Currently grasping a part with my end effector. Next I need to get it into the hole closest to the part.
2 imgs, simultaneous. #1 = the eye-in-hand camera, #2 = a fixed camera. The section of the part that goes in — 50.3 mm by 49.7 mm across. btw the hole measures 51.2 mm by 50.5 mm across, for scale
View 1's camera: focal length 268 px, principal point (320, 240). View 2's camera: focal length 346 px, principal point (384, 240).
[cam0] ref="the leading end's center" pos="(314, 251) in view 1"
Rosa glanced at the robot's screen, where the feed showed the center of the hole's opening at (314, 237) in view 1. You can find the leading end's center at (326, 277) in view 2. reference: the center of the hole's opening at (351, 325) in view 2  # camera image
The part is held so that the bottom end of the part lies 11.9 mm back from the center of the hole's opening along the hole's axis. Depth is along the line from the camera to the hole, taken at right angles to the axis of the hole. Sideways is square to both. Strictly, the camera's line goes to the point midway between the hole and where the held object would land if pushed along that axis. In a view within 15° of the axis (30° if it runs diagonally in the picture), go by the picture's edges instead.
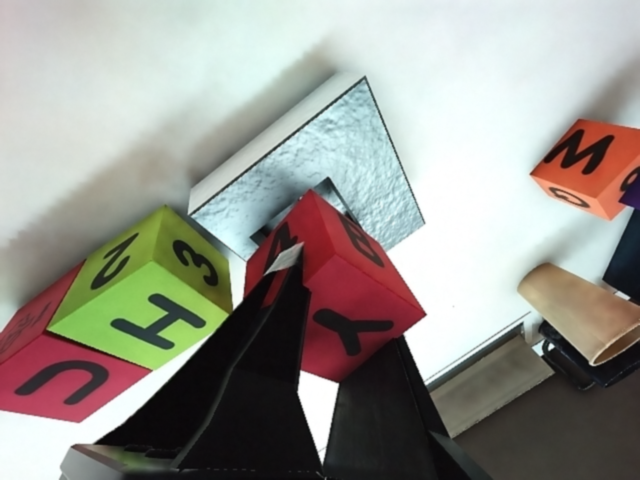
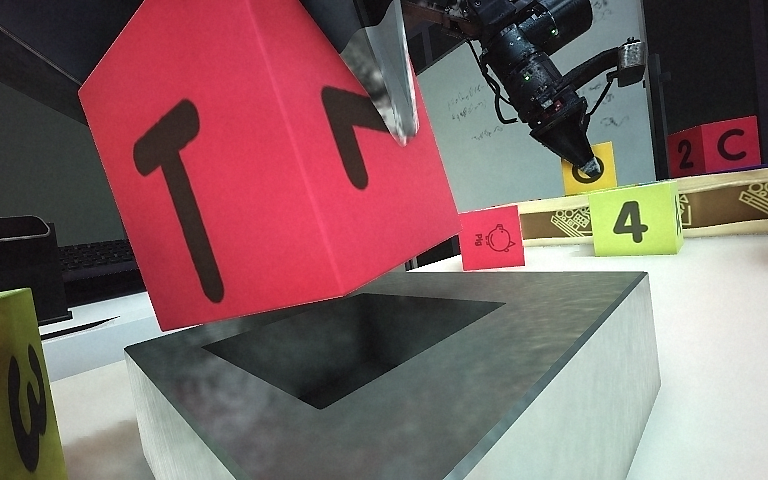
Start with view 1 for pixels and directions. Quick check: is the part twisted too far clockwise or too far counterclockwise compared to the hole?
counterclockwise
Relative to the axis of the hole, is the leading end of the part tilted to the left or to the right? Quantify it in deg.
Right, 6.9 degrees
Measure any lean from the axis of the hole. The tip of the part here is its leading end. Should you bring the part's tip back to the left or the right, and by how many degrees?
The left, 6.9°
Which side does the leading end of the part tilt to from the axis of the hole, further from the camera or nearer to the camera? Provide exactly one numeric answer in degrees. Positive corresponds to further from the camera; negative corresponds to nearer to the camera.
5.6
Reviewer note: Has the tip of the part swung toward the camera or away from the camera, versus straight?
The tip has swung 5.6° away from the camera.
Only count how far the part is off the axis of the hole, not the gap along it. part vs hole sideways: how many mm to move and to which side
4 mm, right
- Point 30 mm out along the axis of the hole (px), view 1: (333, 271)
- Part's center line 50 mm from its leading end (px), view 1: (336, 329)
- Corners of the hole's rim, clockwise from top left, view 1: (248, 237), (328, 175), (369, 238), (303, 286)
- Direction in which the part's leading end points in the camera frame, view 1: [-0.18, -0.53, 0.83]
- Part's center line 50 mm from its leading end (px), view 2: (256, 61)
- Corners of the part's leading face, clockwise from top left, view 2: (159, 333), (319, 269), (464, 230), (345, 297)
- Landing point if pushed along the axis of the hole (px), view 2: (335, 328)
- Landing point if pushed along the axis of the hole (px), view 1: (307, 239)
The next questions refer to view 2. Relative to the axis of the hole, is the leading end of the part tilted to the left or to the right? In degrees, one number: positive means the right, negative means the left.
8.6
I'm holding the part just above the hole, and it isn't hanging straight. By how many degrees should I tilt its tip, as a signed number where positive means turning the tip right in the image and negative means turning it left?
-8.6°
